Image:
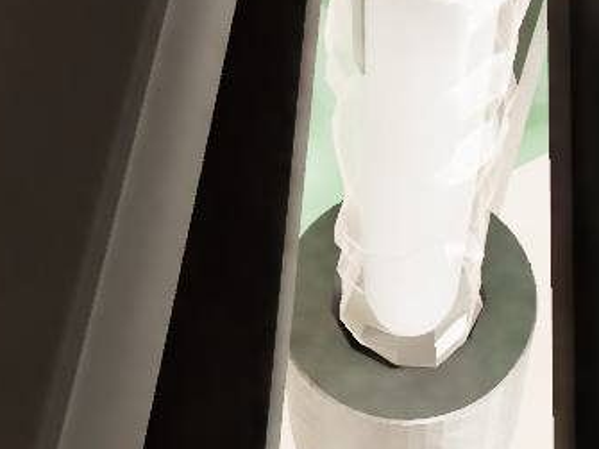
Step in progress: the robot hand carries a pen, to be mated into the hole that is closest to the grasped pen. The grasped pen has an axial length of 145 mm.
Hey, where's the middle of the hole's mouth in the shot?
(408, 294)
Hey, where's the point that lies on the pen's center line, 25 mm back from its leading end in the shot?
(415, 212)
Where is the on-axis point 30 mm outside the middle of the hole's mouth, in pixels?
(413, 161)
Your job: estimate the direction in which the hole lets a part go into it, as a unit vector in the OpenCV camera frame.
[-0.06, 0.67, 0.74]
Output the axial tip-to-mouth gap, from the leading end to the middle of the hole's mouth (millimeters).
4
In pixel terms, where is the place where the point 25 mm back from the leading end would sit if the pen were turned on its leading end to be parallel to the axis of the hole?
(415, 192)
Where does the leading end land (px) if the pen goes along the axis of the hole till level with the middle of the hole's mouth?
(410, 316)
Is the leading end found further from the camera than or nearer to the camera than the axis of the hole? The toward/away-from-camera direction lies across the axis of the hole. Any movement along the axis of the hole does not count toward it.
nearer
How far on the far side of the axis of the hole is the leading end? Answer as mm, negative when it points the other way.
-3
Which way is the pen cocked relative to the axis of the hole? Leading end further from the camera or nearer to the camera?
further
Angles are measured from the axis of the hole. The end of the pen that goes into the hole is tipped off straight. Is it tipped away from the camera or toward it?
away
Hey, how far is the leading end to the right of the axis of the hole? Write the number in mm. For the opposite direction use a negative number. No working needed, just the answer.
0
